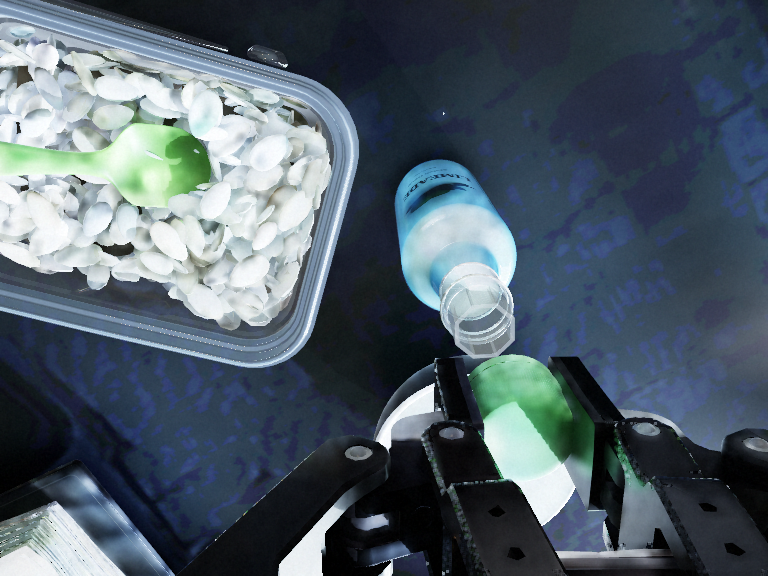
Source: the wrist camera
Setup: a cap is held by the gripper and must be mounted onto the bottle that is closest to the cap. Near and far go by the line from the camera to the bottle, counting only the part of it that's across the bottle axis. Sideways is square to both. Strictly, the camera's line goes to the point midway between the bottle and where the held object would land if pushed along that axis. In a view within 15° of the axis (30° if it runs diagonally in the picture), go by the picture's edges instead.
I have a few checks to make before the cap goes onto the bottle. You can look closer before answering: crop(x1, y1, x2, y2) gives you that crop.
crop(350, 220, 590, 460)
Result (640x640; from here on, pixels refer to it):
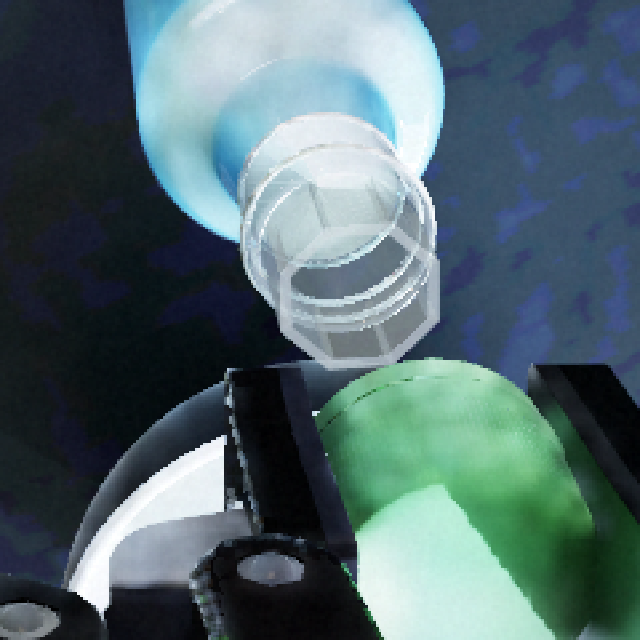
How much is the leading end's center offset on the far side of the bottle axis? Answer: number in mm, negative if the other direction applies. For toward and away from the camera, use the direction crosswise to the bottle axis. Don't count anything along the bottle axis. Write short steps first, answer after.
Leading end at [422, 470], bottle at [359, 297]
Gap along the axis ≈ 44.1 mm
Pushed straight on, it lands at [350, 272]
Its miss has a component of 26.7 px closer to the camera
Scale that way ≈ 7.37 px/mm
Offset = 26.7 / 7.37 = 3.6 mm
Final answer: -3.6
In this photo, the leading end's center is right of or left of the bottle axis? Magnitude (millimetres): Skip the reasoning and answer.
0.0 mm
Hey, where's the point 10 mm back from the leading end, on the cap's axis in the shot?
[443, 531]
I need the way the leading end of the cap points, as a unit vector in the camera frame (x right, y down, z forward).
[-0.01, -0.40, 0.91]
